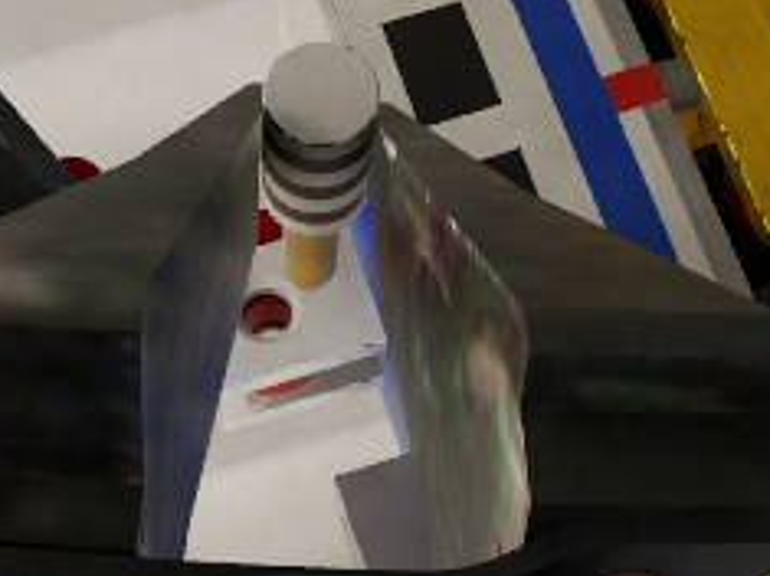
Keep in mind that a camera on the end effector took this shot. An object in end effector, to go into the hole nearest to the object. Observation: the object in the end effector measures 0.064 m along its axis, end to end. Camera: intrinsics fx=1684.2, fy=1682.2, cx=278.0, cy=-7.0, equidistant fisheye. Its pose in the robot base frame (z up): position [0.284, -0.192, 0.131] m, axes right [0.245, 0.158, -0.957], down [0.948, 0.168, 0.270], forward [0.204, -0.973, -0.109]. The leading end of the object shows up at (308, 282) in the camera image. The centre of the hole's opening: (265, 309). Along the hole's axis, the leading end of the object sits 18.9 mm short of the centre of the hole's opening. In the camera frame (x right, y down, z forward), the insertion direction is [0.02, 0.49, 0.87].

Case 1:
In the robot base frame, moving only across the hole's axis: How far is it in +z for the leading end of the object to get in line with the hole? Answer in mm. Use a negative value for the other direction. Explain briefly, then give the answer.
Move right ≈ -6.8 mm, along [0.21, 0.15, -0.97]
Move away from the camera ≈ 2.3 mm, along [-0.73, -0.63, -0.25]
z: -6.8 × -0.97 + 2.3 × -0.25 = 6.0 mm
Answer: 6.0
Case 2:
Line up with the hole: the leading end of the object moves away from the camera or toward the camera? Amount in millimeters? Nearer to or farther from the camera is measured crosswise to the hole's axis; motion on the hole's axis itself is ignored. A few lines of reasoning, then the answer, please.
Leading end at (308, 282), hole at (265, 309)
Gap along the axis ≈ 18.9 mm
Pushed straight in, it lands at (308, 321)
Its miss has a component of 13.1 px toward the camera
Scale that way ≈ 5.8 px/mm
Offset = 13.1 / 5.8 = 2.3 mm
Answer: 2.3 mm away
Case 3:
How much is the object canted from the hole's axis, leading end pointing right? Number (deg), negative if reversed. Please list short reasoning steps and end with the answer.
Leading end at (308, 282)
50 mm back along its center line: (317, 141)
If it were straight, that would be at (307, 146)
The difference has a component of 10.8 px right
At about 8.02 px/mm, that's 10.8 / 8.02 = 1.3 mm
Its rear end leans asin(1.3 / 50) = 1° that way, so its leading end points left
Answer: -1
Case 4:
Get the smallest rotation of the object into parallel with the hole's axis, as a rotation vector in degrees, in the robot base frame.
[1, 1, 0]
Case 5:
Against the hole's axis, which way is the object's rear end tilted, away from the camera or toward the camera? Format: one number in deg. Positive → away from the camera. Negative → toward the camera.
1
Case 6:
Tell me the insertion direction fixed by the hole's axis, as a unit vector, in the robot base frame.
[0.65, -0.76, 0.02]
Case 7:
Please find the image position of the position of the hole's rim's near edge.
(267, 339)
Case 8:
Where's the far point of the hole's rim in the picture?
(264, 280)
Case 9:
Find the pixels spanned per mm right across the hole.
6.2
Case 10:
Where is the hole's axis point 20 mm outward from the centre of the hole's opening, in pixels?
(262, 267)
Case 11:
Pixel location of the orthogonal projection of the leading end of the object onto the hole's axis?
(262, 270)
